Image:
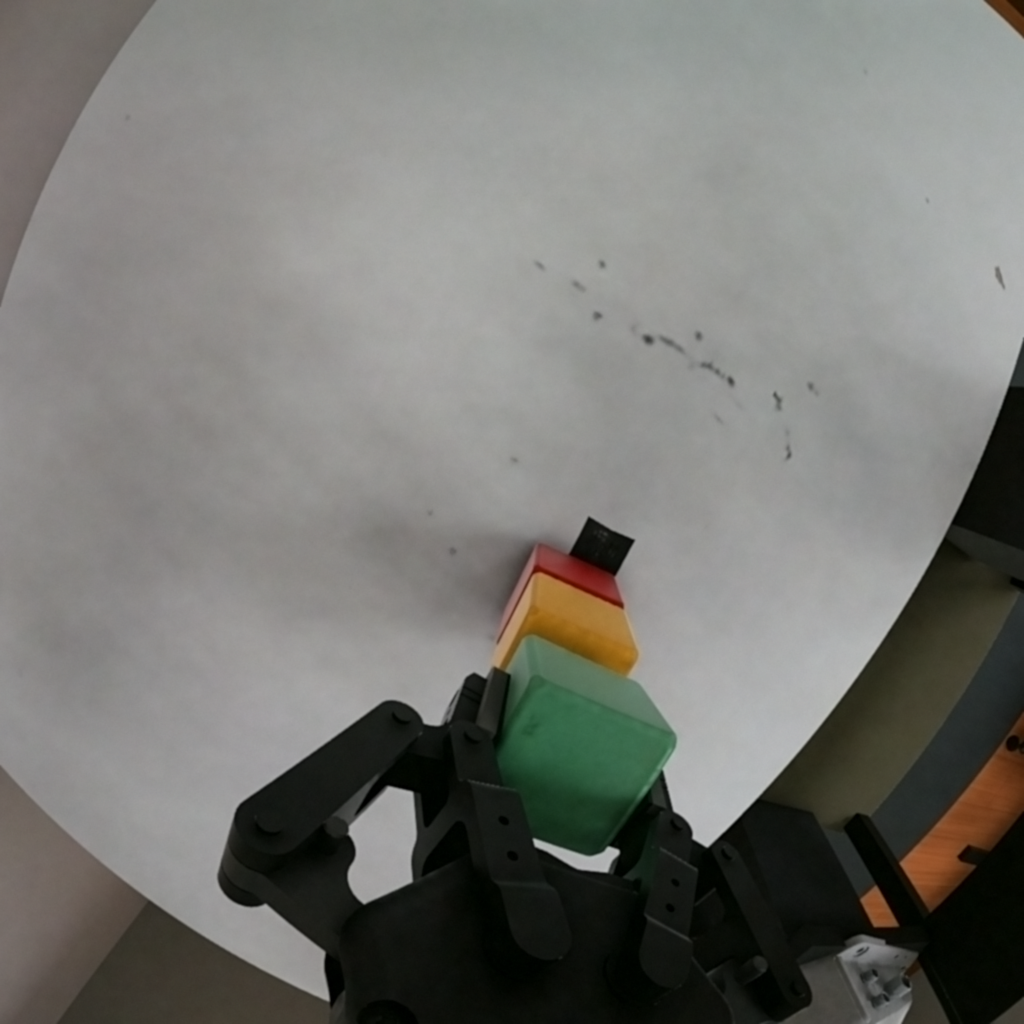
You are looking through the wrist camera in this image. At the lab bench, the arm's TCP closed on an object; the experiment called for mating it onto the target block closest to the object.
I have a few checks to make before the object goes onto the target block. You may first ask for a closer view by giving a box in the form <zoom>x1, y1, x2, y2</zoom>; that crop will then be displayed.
<zoom>420, 570, 780, 930</zoom>
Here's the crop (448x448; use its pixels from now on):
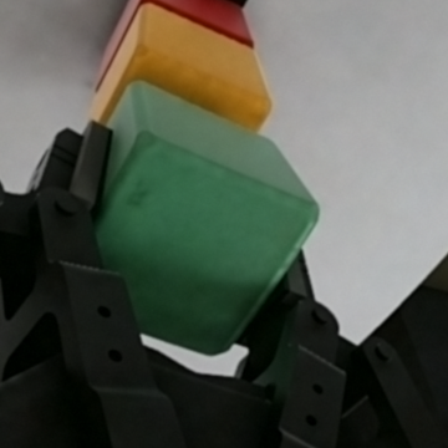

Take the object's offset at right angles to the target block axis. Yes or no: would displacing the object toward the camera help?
Yes

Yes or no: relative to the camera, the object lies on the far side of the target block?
Yes

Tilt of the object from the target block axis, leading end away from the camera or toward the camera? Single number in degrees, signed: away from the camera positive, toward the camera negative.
+9

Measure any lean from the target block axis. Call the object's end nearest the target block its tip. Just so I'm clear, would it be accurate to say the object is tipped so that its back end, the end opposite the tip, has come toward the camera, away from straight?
Yes

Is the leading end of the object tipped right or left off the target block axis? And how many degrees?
6° left
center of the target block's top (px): (174, 138)
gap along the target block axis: 18.3 mm
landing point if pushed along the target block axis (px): (167, 146)
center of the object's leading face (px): (167, 178)
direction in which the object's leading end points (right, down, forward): [-0.01, -0.03, 1.00]
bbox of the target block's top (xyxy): [76, 47, 275, 217]

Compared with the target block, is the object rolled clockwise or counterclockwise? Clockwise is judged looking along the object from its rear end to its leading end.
clockwise

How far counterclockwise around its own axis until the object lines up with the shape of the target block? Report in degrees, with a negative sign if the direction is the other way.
+2
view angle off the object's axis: 25°

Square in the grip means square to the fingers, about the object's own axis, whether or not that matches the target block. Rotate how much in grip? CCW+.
-2°
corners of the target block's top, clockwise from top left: (138, 47), (275, 106), (205, 217), (76, 165)

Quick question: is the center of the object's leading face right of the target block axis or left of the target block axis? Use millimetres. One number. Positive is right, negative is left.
-2.0

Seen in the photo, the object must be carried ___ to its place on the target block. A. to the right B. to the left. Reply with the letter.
A
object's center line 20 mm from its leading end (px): (174, 208)
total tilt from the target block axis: 11°
